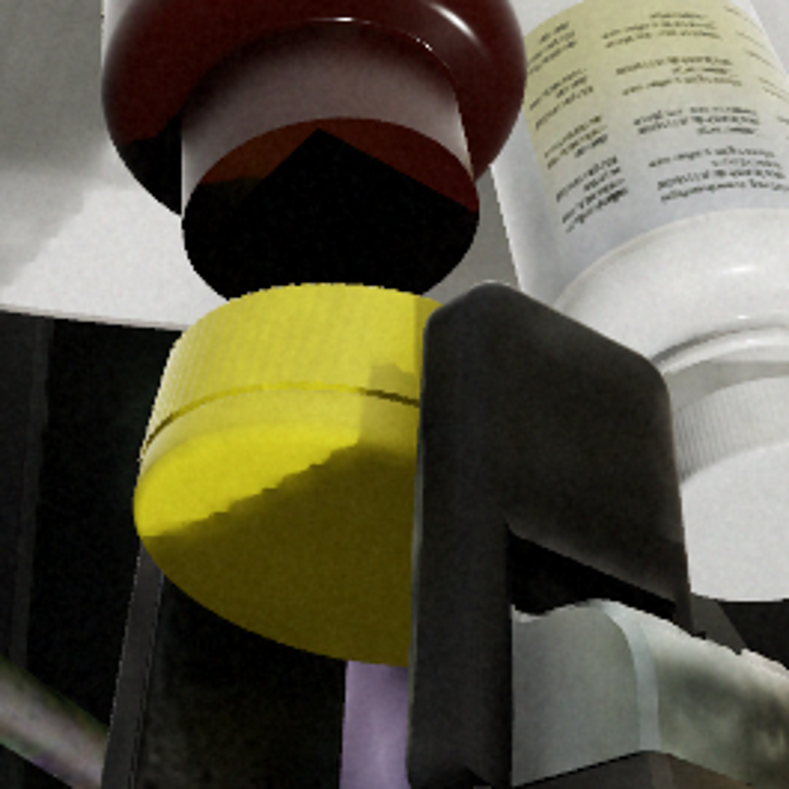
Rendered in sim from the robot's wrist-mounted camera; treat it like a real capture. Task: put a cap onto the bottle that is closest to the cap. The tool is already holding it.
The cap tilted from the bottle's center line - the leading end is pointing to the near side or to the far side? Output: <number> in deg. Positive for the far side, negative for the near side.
-2

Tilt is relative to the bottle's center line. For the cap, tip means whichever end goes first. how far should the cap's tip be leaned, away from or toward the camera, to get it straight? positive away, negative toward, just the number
+2°

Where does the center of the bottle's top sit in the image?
(331, 226)

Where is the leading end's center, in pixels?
(373, 416)

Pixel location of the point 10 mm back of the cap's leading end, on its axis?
(356, 515)

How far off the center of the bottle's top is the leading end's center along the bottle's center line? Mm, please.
24.1 mm

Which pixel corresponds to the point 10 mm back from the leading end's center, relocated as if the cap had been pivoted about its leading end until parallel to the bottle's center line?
(386, 513)

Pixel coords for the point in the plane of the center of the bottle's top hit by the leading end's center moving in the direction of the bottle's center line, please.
(348, 223)
